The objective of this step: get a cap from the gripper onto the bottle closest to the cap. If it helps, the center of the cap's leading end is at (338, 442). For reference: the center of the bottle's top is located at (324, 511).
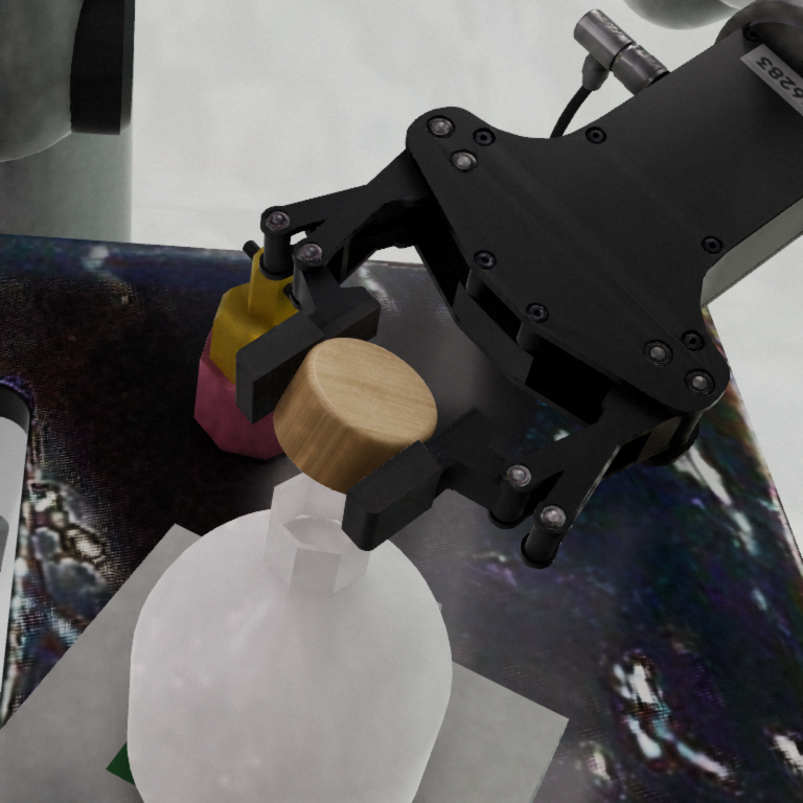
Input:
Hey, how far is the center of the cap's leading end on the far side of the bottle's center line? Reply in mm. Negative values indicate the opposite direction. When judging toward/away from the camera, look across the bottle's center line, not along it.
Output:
0.2
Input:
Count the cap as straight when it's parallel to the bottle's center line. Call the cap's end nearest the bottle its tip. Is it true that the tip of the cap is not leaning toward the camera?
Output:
No
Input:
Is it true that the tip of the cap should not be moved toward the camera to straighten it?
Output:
Yes
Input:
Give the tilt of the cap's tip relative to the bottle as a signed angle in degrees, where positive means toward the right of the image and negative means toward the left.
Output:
-17°
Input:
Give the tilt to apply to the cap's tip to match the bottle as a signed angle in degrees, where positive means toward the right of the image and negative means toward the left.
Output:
+17°
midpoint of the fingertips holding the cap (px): (310, 446)
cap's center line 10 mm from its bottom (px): (359, 409)
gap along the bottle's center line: 21.2 mm
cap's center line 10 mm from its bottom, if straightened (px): (345, 408)
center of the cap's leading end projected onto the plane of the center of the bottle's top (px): (324, 510)
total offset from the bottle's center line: 0.3 mm
